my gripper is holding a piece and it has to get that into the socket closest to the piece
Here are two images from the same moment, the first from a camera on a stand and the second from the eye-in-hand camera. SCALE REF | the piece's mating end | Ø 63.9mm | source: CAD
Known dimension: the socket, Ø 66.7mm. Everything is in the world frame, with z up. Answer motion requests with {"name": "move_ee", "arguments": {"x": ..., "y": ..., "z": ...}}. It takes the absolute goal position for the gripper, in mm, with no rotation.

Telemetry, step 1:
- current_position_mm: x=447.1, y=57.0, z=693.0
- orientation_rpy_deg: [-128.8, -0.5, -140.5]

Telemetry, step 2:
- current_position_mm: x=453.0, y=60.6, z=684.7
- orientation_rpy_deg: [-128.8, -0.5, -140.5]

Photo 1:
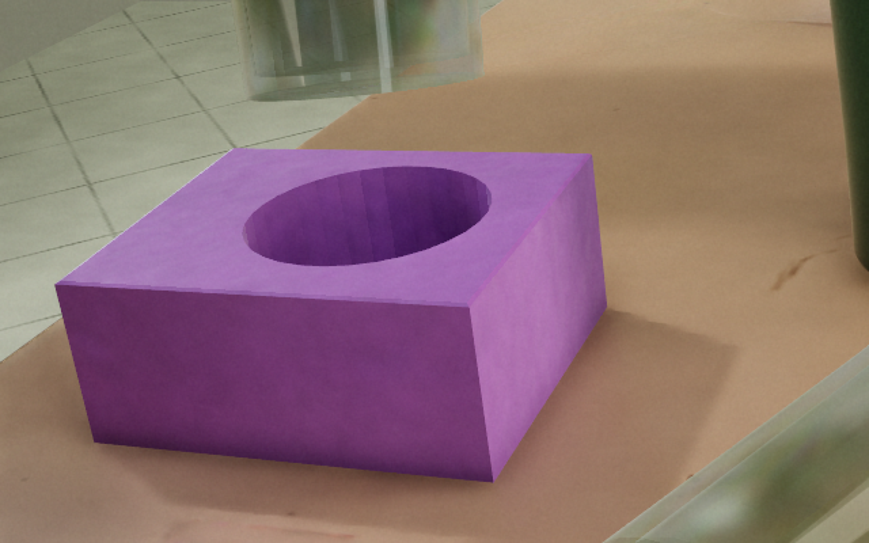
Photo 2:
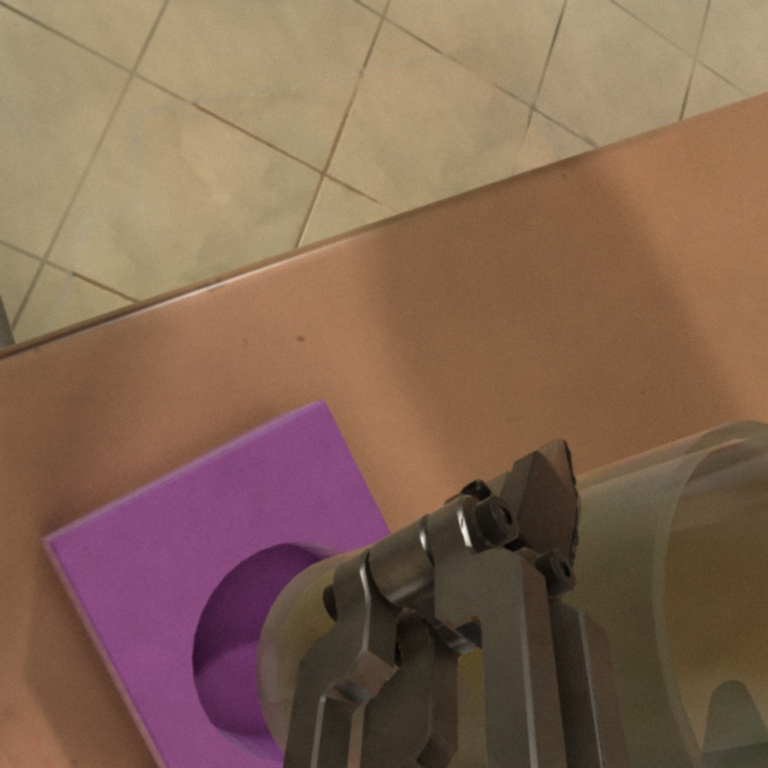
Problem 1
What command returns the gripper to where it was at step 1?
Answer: {"name": "move_ee", "arguments": {"x": 447.1, "y": 57.0, "z": 693.0}}
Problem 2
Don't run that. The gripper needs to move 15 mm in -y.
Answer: {"name": "move_ee", "arguments": {"x": 453.0, "y": 45.6, "z": 684.7}}
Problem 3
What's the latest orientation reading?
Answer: [-128.8, -0.5, -140.5]
